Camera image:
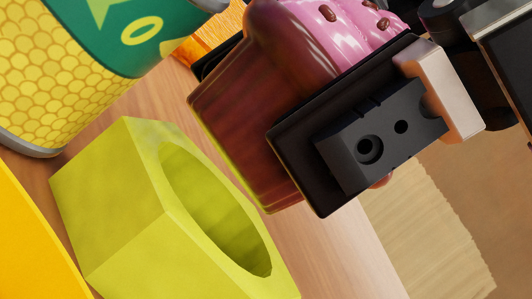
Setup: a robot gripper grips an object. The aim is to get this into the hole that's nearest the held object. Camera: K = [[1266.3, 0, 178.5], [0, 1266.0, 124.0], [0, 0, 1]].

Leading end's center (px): (225, 158)
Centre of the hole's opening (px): (215, 208)
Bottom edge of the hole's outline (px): (270, 275)
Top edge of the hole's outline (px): (161, 141)
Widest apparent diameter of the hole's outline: 173 px
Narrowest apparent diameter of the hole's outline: 46 px
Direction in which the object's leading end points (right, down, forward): [-0.82, 0.58, -0.03]
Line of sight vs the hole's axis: 75°
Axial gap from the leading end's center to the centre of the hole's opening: 10.9 mm
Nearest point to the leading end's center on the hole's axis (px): (250, 179)
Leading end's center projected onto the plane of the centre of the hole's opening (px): (190, 187)
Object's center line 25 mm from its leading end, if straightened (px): (309, 88)
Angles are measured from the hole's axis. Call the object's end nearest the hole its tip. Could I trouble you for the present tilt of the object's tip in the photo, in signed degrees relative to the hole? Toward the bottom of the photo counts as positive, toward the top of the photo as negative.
-4°
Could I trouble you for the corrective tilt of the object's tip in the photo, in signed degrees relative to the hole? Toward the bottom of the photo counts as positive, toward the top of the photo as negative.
+4°
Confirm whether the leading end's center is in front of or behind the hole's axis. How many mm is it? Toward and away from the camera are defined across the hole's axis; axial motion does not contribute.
5.4 mm in front
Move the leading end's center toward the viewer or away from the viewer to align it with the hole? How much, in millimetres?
5.4 mm away
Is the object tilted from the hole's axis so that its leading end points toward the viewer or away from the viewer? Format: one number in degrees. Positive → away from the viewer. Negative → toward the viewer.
-17
